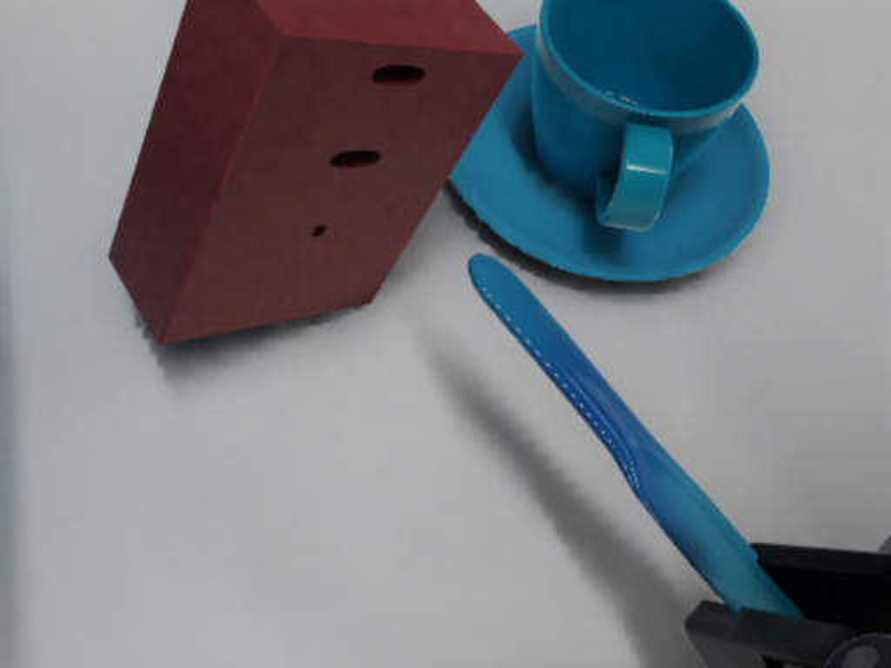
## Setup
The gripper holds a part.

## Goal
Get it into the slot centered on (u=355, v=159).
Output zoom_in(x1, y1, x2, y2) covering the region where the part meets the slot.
zoom_in(300, 140, 680, 520)
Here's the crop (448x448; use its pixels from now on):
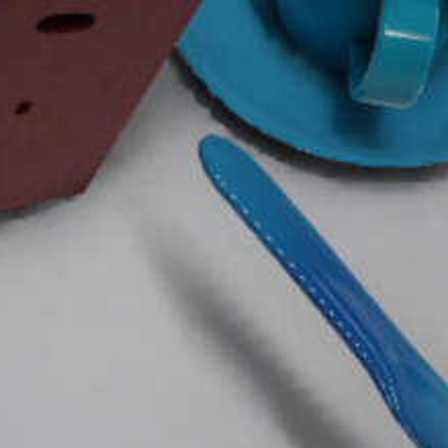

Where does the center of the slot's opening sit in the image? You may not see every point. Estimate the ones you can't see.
[66, 23]

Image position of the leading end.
[204, 138]

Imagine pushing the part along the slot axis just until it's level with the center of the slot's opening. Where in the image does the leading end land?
[110, 17]

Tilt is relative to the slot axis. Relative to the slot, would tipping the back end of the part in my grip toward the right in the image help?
No

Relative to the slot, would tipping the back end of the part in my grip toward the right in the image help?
No

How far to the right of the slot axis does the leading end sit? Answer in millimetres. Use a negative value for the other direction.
6.6

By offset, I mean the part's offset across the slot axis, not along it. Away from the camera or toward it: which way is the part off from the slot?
away

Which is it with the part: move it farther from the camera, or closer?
Move it closer to the camera, 6.8 mm.

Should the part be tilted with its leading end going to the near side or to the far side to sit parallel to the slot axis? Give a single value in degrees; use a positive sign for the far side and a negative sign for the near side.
13.6

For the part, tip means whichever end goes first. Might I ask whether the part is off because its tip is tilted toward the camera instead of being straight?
Yes

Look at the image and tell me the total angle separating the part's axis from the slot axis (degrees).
13.8
